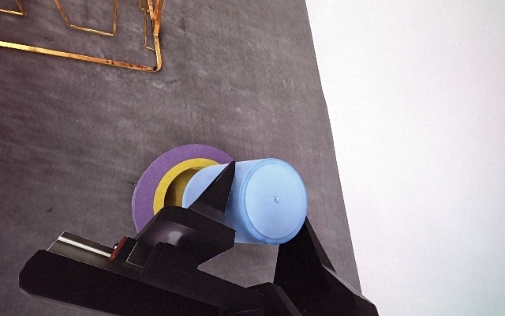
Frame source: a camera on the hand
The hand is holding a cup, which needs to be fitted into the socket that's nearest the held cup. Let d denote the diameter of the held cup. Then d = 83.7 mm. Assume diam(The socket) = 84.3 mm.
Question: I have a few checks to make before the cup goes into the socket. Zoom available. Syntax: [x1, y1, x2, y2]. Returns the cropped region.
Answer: [130, 80, 360, 310]
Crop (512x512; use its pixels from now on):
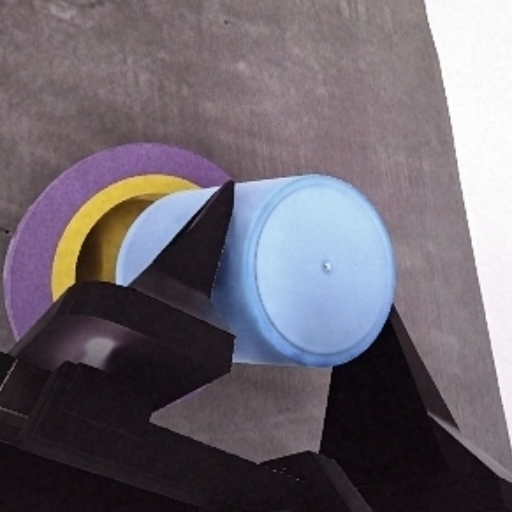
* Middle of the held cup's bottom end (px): (200, 270)
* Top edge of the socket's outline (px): (170, 193)
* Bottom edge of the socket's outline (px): (147, 352)
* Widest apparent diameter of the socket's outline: 163 px
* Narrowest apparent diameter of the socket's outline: 150 px
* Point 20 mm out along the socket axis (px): (172, 270)
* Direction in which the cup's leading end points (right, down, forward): [-0.50, 0.20, 0.84]
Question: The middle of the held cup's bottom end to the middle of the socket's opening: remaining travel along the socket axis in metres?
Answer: Hard to tell from this far: about 0.0120 to 0.0370 m. A closer look would help.
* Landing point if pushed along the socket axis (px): (182, 268)
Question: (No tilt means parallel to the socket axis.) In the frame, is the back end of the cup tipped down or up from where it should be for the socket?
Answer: up
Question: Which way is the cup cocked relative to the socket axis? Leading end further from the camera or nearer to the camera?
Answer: Further
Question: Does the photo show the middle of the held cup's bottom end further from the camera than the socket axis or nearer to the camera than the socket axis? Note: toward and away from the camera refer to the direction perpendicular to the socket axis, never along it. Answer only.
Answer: Further
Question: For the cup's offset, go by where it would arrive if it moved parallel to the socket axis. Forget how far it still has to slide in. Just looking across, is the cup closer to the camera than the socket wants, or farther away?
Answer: farther away
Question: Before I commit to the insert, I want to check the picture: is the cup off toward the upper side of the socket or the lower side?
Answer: It's off toward the upper side in the picture.
